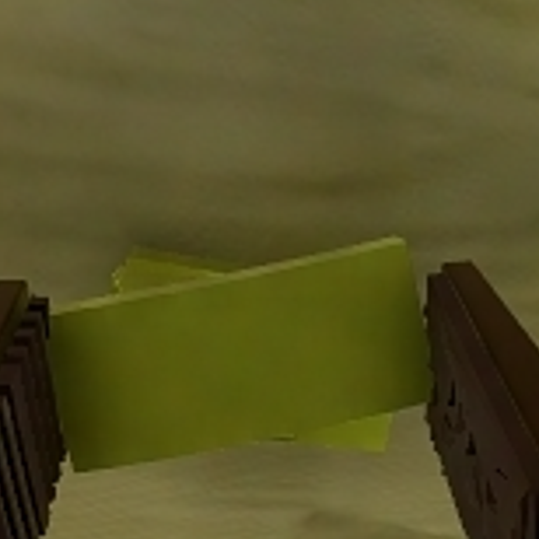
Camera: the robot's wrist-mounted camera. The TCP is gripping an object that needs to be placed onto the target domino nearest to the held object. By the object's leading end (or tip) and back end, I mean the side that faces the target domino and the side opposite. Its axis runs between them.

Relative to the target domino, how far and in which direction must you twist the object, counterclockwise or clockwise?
Twist it 21° clockwise.
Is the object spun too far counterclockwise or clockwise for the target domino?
Counterclockwise
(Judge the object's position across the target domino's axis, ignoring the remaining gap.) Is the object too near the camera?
Yes
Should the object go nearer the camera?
No
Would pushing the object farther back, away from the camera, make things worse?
No
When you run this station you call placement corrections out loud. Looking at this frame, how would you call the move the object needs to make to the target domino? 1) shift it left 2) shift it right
2
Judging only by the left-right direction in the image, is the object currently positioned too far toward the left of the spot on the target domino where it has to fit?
Yes
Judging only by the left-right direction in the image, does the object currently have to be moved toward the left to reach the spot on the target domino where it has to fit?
No
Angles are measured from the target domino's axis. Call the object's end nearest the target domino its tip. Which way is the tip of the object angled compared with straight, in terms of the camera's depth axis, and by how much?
Away from the camera, 9°
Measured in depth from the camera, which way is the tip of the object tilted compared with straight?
Away from the camera
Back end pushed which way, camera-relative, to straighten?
Away from the camera.
